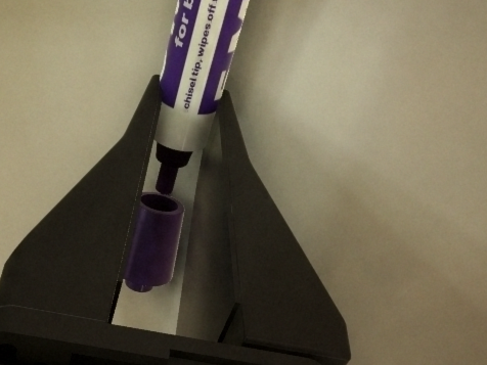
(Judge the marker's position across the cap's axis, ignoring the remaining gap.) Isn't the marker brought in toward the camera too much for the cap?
Yes
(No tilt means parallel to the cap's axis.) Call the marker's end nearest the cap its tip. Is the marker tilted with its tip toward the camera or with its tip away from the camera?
It's tilted 10° with its tip away from the camera.
